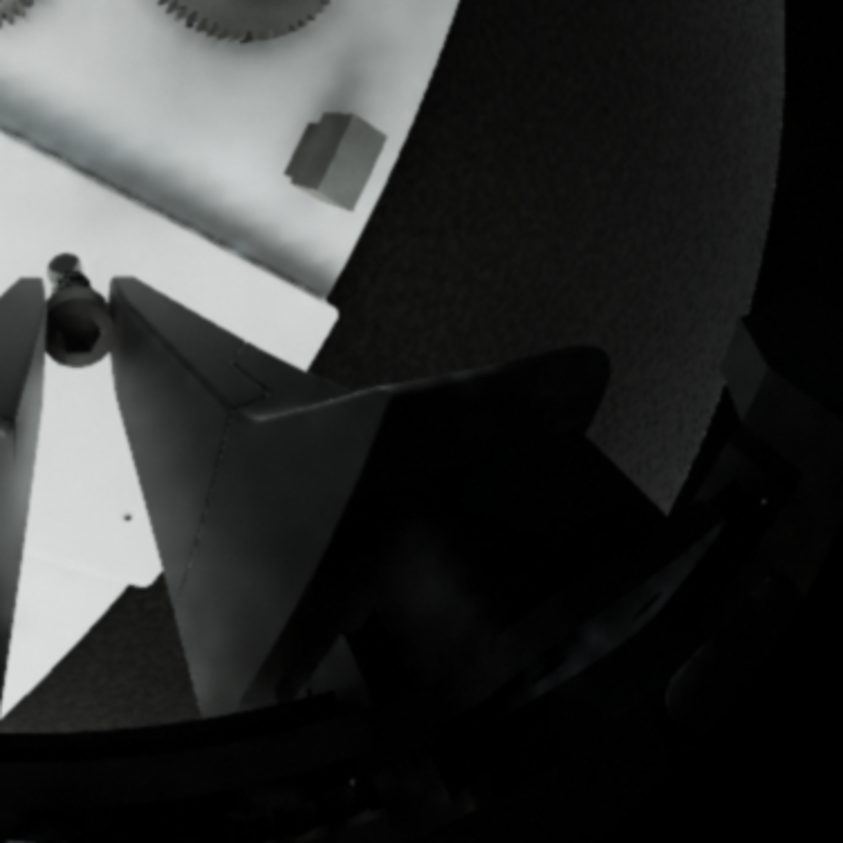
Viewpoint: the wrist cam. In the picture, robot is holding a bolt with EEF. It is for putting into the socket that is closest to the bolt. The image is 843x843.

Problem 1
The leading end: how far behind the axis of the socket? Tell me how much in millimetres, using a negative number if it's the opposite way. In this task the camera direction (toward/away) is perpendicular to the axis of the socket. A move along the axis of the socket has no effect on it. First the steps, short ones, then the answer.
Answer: Leading end at (71,288), socket at (66,271)
Gap along the axis ≈ 20.3 mm
Pushed straight in, it lands at (64,264)
Its miss has a component of 7.3 px toward the viewer
Scale that way ≈ 3.94 px/mm
Offset = 7.3 / 3.94 = 1.9 mm
So: -1.9
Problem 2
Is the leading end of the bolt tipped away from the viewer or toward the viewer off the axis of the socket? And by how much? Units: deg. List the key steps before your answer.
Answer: Leading end at (71,288)
20 mm back along its center line: (76,318)
If it were straight, that would be at (81,320)
The difference has a component of 3.7 px toward the viewer
At about 5.15 px/mm, that's 3.7 / 5.15 = 0.7 mm
Its back end leans asin(0.7 / 20) = 2° that way, so its leading end points away from the viewer
So: away, 2°
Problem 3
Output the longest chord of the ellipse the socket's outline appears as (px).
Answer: 37 px
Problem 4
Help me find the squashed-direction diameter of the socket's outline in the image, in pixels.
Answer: 35 px
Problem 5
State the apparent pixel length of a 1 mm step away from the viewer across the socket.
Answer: 3.9
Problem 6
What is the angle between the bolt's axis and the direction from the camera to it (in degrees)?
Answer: 16°
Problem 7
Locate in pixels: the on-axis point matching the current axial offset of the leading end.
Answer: (73,296)
